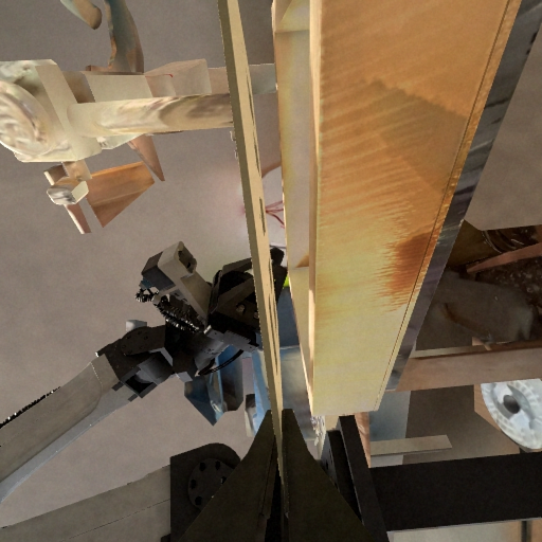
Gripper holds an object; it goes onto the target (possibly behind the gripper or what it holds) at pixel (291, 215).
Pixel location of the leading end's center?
(263, 218)

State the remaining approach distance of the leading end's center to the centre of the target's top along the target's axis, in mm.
18 mm

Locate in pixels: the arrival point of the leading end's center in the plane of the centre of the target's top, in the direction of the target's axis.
(293, 215)

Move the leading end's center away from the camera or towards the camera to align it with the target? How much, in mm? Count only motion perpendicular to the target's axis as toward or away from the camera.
Hard to tell from this view: probably between 5 mm towards and 26 mm away. A closer look or another angle would help.

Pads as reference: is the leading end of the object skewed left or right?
right

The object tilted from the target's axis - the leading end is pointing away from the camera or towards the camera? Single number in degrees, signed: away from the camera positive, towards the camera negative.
-1

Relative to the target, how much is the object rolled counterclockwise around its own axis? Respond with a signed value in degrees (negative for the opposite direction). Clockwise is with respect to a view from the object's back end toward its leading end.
23

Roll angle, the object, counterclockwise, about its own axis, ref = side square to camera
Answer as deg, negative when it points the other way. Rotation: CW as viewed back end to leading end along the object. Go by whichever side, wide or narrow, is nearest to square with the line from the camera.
-3

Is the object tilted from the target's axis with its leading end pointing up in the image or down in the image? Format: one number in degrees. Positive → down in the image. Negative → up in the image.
-1
